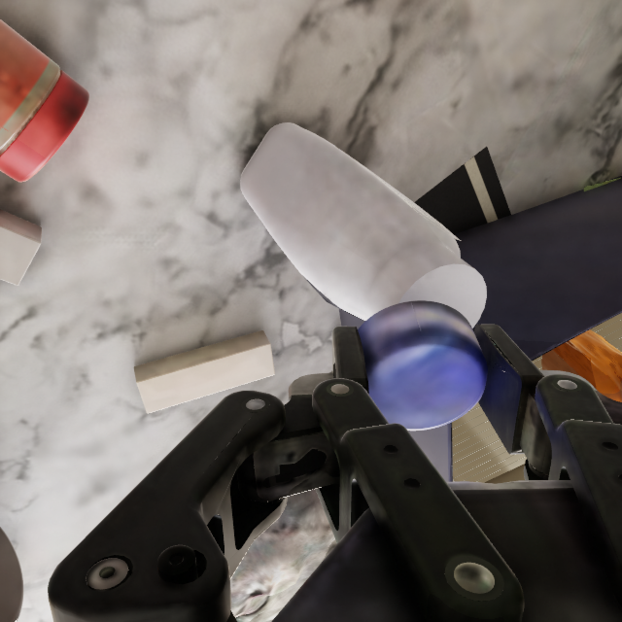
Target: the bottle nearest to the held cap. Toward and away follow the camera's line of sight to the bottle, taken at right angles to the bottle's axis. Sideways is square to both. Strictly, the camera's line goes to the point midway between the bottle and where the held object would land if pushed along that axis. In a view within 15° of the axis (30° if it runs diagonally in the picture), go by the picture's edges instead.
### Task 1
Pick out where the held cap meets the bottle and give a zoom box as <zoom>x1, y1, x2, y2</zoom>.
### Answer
<zoom>190, 190, 510, 510</zoom>
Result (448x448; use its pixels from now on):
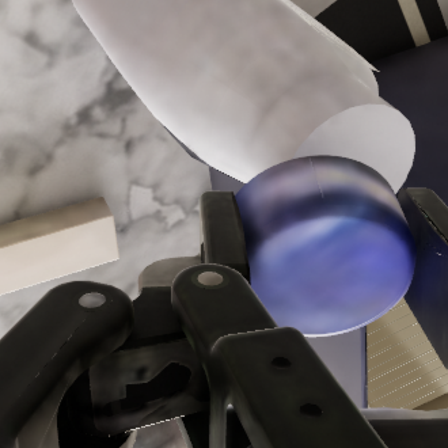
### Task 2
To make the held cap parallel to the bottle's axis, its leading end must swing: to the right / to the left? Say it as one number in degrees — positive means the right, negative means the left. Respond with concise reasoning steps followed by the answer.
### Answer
Leading end at x=309, y=224
10 mm back along its center line: x=317, y=256
If it were straight, that would be at x=333, y=251
The difference has a component of 15.3 px to the left
At about 4.79 px/mm, that's 15.3 / 4.79 = 3.2 mm
Its rear end leans asin(3.2 / 10) = 19° that way, so its leading end points to the right
So: -19
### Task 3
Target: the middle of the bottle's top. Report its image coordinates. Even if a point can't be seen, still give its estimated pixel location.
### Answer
x=349, y=173
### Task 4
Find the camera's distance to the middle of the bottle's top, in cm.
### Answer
18.7 cm
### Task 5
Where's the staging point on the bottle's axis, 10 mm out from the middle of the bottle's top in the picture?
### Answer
x=373, y=195
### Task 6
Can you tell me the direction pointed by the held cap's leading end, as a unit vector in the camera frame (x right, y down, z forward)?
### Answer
[-0.01, -0.62, 0.79]
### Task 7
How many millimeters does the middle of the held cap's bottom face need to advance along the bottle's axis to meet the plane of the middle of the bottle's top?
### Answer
11.3 mm
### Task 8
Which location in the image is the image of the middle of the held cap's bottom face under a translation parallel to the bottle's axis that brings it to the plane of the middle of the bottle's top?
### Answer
x=284, y=197
